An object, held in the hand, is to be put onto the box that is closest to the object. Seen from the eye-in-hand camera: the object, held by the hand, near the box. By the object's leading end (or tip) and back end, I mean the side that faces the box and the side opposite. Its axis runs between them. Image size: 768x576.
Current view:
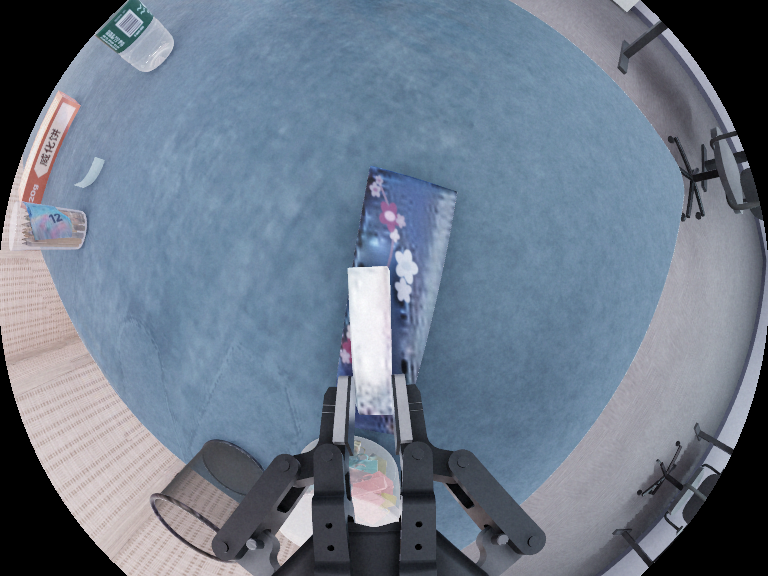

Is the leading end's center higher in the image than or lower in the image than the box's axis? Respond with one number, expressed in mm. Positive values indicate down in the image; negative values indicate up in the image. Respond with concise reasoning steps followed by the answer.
Leading end at (371, 342), box at (386, 310)
Gap along the axis ≈ 16.3 mm
Pushed straight on, it lands at (372, 335)
Its miss has a component of 24.3 px down in the image
Scale that way ≈ 1.67 px/mm
Offset = 24.3 / 1.67 = 14.6 mm
Answer: +14.6
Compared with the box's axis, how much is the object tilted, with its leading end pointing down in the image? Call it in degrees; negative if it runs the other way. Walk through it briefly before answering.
Leading end at (371, 342)
10 mm back along its center line: (370, 348)
If it were straight, that would be at (370, 348)
The difference has a component of 0.2 px up in the image
At about 1.92 px/mm, that's 0.2 / 1.92 = 0.1 mm
Its back end leans asin(0.1 / 10) = 1° that way, so its leading end points down in the image
Answer: +1
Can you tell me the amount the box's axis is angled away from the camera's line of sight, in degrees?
9°
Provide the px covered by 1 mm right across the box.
1.7
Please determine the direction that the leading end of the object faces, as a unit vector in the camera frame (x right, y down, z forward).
[-0.02, -0.06, 1.00]
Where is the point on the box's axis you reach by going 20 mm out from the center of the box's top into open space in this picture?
(387, 317)
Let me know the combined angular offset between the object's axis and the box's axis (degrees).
1°
